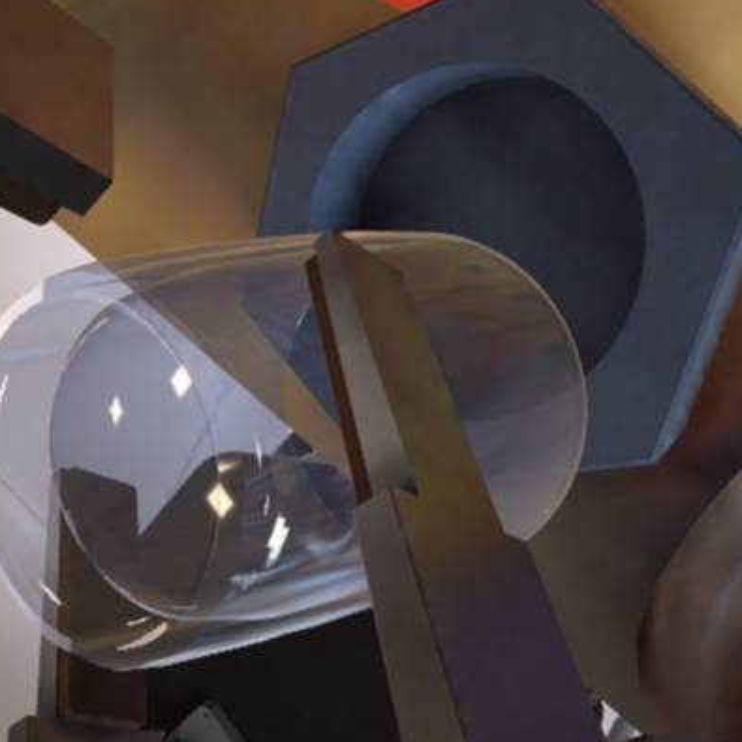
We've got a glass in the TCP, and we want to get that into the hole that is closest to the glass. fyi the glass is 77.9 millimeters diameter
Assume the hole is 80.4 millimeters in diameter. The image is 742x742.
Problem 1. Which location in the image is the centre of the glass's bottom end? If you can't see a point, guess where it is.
x=417, y=401

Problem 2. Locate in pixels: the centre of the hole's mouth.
x=456, y=247

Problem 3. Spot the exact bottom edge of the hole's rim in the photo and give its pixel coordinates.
x=504, y=417

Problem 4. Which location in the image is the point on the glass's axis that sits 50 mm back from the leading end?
x=297, y=426

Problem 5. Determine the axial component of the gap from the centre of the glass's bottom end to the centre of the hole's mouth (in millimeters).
6.7 mm

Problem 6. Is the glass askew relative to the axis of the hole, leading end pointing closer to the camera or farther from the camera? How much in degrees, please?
closer, 1 degree

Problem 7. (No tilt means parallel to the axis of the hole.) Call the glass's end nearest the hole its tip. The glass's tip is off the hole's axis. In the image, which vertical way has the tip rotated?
Down

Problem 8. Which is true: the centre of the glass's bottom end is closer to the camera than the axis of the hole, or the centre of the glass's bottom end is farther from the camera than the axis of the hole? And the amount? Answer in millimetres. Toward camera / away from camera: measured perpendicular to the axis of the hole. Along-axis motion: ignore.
farther, 16.5 mm

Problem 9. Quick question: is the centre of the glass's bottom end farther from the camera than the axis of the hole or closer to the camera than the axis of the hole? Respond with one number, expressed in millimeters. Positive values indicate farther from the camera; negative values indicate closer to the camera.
16.5
